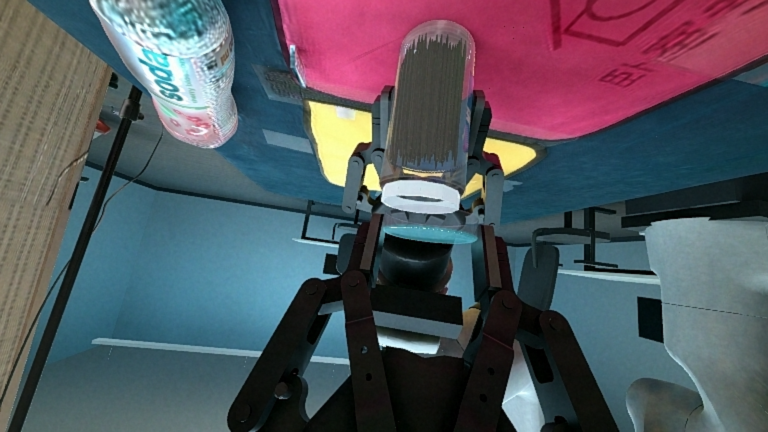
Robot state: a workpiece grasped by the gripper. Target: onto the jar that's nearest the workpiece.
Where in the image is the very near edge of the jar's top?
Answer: (419, 195)
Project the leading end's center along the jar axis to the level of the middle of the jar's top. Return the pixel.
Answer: (431, 205)
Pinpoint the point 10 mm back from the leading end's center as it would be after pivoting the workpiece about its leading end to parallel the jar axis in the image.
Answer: (428, 233)
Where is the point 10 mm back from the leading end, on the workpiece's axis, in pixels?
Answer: (428, 233)
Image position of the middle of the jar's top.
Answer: (419, 205)
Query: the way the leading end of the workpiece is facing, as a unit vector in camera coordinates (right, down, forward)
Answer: [0.13, -0.97, 0.20]
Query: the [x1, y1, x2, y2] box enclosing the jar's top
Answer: [381, 194, 458, 214]
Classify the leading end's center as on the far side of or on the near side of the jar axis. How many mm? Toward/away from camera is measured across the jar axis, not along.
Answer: Unclear from this view: probably between 11.0 mm to the near side and 1.0 mm to the far side. A closer look or another angle would help.
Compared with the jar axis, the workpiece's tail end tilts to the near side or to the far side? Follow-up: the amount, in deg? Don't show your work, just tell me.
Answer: Near side, 1.3°
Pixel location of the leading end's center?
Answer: (430, 216)
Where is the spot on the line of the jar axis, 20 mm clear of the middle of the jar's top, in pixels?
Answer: (415, 237)
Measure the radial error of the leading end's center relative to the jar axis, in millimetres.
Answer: 8.7 mm
